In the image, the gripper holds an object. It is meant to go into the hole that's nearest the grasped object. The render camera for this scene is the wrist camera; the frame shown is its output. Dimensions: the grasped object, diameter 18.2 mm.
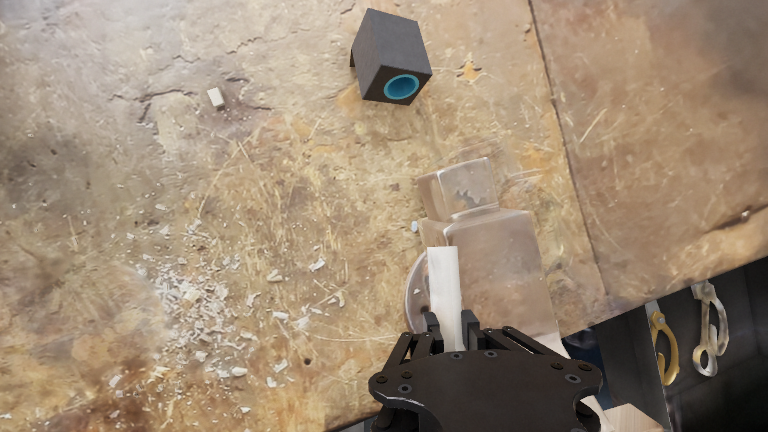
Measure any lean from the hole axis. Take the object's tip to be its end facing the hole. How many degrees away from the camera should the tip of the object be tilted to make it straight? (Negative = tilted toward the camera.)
12°
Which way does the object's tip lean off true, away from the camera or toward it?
Toward
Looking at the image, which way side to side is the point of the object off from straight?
Right
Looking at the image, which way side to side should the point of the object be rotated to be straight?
Left
